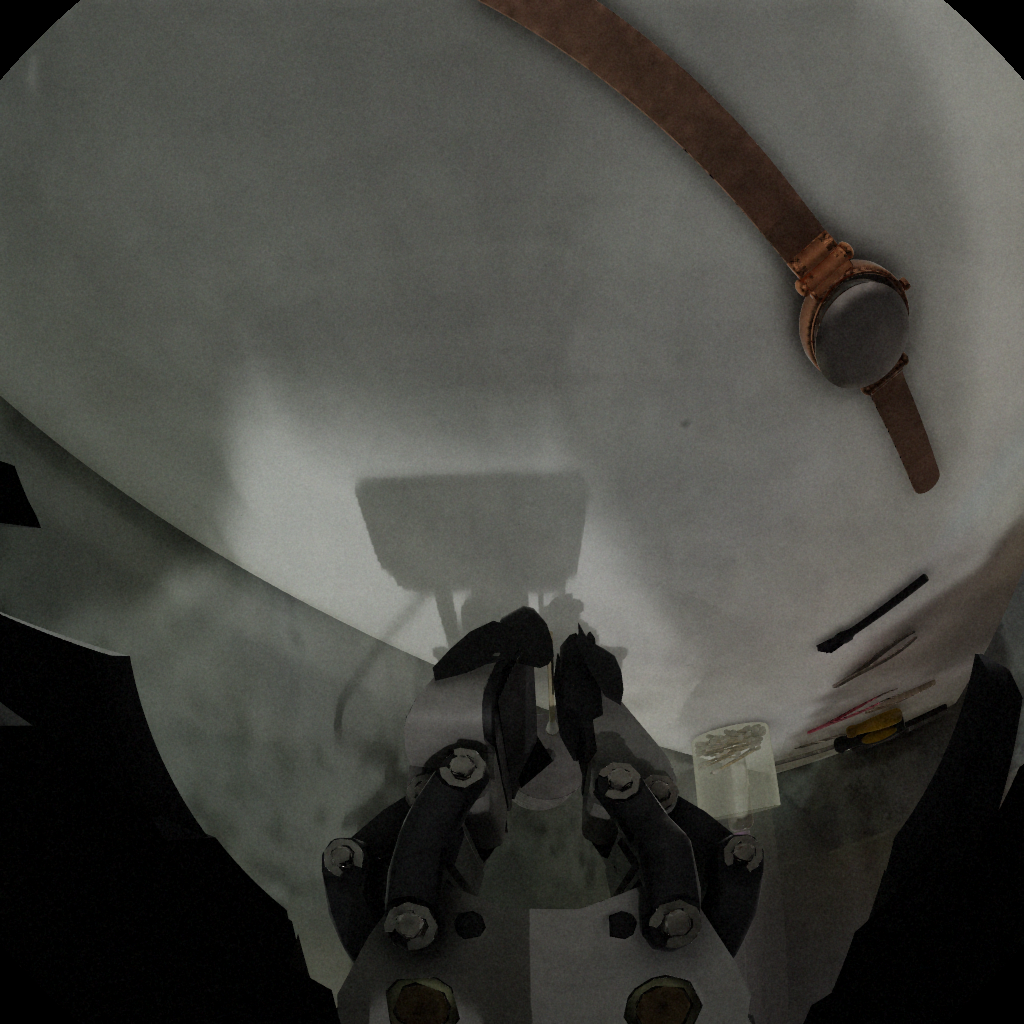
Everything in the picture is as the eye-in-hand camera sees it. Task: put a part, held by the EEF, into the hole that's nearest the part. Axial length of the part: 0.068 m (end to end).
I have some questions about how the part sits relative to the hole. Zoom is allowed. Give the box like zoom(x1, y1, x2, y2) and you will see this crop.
zoom(500, 680, 600, 780)
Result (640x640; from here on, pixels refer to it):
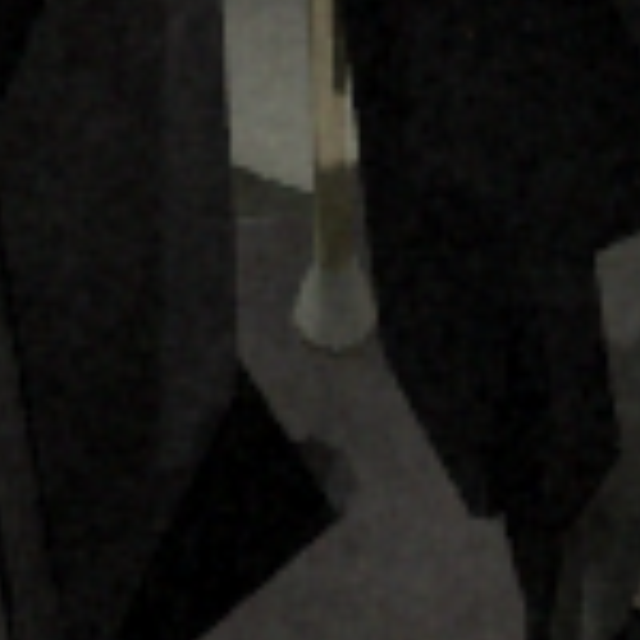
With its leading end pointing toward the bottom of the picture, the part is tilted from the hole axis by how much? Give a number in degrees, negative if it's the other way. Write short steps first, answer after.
Leading end at (337, 346)
30 mm back along its center line: (330, 121)
If it were straight, that would be at (393, 204)
The difference has a component of 87.5 px toward the top of the picture
At about 17.37 px/mm, that's 87.5 / 17.37 = 5.0 mm
Its rear end leans asin(5.0 / 30) = 10° that way, so its leading end points toward the bottom of the picture
Final answer: 10
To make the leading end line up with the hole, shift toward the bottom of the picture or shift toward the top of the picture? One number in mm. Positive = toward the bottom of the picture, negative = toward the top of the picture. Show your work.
Leading end at (337, 346), hole at (305, 484)
Gap along the axis ≈ 18.8 mm
Pushed straight in, it lands at (309, 415)
Its miss has a component of 68.1 px toward the top of the picture
Scale that way ≈ 13.93 px/mm
Offset = 68.1 / 13.93 = 4.9 mm
Final answer: 4.9
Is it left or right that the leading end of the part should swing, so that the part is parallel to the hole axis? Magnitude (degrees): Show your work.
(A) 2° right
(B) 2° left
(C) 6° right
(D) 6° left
Leading end at (337, 346)
30 mm back along its center line: (330, 121)
If it were straight, that would be at (393, 204)
The difference has a component of 57.8 px left
At about 18.7 px/mm, that's 57.8 / 18.7 = 3.1 mm
Its rear end leans asin(3.1 / 30) = 6° that way, so its leading end points right
Final answer: D
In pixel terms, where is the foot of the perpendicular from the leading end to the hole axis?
(333, 421)
